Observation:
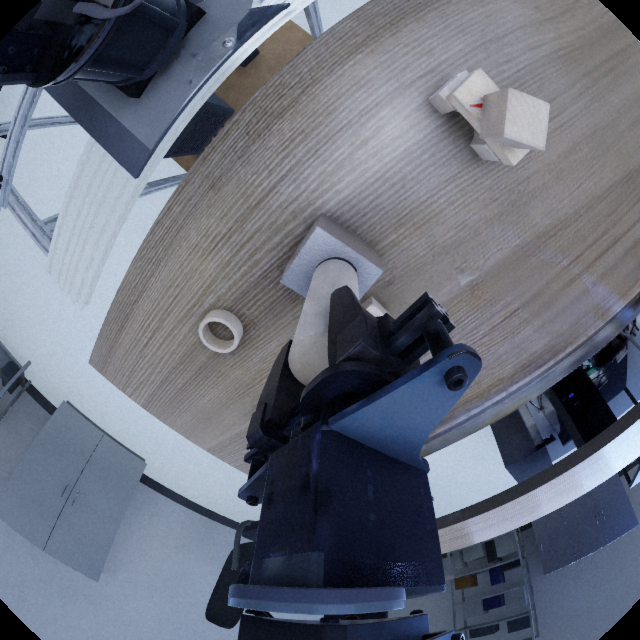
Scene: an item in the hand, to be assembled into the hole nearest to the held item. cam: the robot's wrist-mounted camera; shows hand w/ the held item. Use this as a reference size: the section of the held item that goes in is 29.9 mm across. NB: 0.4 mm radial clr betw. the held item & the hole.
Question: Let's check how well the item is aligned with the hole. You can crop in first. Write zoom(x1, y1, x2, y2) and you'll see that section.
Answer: zoom(250, 250, 440, 440)
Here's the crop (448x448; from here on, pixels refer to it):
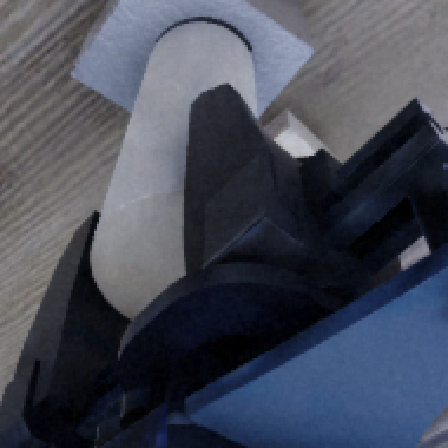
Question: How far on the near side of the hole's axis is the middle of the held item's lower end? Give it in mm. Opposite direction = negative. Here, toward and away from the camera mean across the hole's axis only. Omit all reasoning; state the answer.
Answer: -0.2
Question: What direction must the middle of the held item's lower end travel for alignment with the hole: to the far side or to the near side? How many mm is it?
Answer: near side, 0.2 mm
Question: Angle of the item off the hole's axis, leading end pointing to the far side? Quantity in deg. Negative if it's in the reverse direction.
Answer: 3
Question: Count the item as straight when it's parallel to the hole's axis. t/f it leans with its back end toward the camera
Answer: true
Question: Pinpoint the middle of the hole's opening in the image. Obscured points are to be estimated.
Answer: (202, 67)
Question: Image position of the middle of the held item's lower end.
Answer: (200, 72)
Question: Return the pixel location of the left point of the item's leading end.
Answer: (147, 68)
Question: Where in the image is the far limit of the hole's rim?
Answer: (198, 114)
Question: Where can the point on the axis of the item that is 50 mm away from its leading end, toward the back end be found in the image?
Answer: (190, 155)
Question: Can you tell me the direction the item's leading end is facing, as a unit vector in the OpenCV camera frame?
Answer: [0.09, -0.48, 0.87]
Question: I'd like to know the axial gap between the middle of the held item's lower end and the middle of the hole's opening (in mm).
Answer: 3.1 mm
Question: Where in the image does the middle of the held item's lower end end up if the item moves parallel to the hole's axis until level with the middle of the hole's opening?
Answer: (200, 67)
